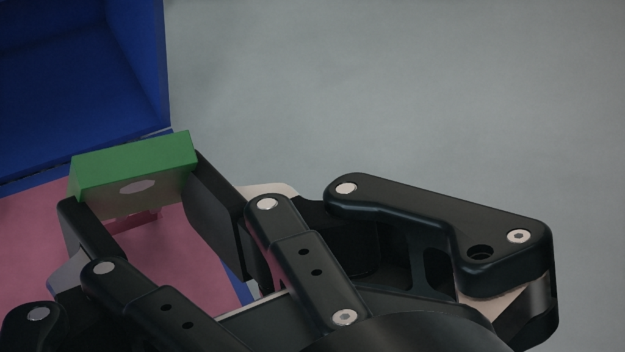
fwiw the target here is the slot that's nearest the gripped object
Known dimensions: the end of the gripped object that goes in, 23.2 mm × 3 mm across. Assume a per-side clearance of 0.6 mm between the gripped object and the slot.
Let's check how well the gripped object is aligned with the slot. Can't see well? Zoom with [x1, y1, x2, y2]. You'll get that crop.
[0, 20, 270, 290]
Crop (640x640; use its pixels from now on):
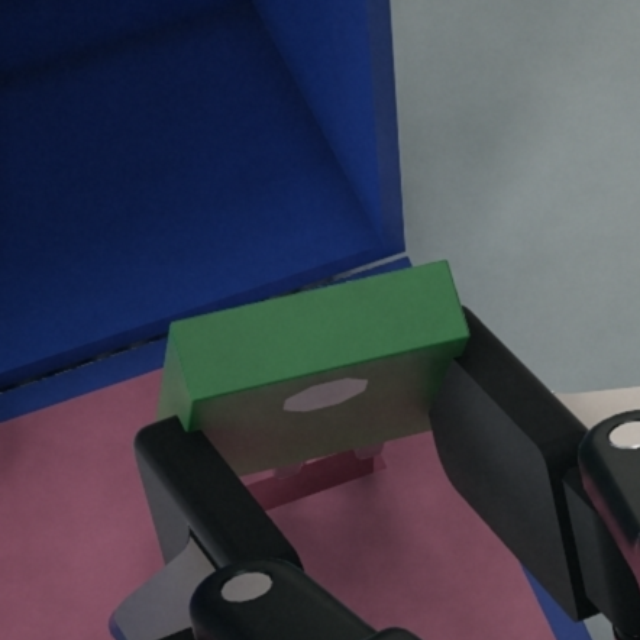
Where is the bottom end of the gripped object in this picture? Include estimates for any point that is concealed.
(281, 474)
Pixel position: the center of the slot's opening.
(283, 488)
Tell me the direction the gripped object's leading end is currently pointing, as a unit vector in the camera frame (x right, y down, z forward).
[-0.20, 0.31, 0.93]
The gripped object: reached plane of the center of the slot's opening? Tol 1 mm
Yes
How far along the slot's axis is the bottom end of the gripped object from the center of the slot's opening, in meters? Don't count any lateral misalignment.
0.0005 m
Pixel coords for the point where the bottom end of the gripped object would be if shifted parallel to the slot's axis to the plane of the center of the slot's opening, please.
(281, 476)
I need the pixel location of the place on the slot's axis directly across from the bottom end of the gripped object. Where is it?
(283, 486)
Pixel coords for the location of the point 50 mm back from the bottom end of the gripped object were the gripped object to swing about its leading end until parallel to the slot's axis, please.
(278, 254)
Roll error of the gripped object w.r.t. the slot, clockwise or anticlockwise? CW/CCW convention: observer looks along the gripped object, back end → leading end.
Clockwise
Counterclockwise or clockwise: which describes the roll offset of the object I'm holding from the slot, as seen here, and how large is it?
Clockwise, 6°.
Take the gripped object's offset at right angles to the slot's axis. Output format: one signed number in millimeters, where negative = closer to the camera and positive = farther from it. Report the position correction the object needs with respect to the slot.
-1.7
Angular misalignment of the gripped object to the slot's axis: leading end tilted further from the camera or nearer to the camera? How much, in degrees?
Further, 12°
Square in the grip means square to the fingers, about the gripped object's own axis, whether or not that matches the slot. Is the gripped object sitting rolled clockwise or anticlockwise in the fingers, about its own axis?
Clockwise
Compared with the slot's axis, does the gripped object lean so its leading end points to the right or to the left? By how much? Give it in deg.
Left, 5°
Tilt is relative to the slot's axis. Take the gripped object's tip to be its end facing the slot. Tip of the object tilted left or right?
Left
